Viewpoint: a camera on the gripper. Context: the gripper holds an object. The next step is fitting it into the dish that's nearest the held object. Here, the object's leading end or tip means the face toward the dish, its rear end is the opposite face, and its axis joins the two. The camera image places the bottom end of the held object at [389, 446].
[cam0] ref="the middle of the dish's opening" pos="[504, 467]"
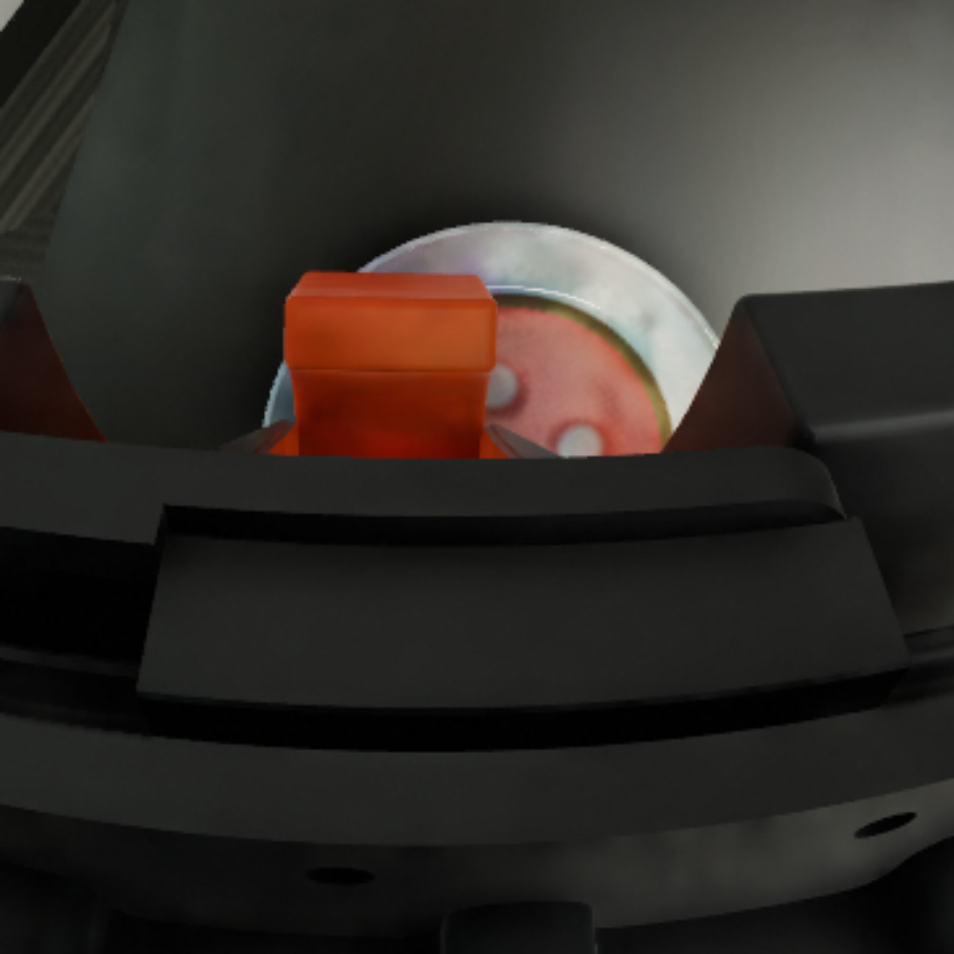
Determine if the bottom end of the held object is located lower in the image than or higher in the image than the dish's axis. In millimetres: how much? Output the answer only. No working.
higher, 4.8 mm
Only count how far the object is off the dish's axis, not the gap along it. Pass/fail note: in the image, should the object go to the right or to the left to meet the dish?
To the right
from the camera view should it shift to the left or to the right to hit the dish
to the right
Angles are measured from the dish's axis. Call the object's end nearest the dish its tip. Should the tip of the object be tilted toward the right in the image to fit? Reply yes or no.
yes
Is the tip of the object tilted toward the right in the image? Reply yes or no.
no
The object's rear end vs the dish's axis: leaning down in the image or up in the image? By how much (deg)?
down, 9 degrees
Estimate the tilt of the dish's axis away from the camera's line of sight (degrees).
10 degrees
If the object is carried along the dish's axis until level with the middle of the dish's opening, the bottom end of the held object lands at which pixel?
[394, 440]
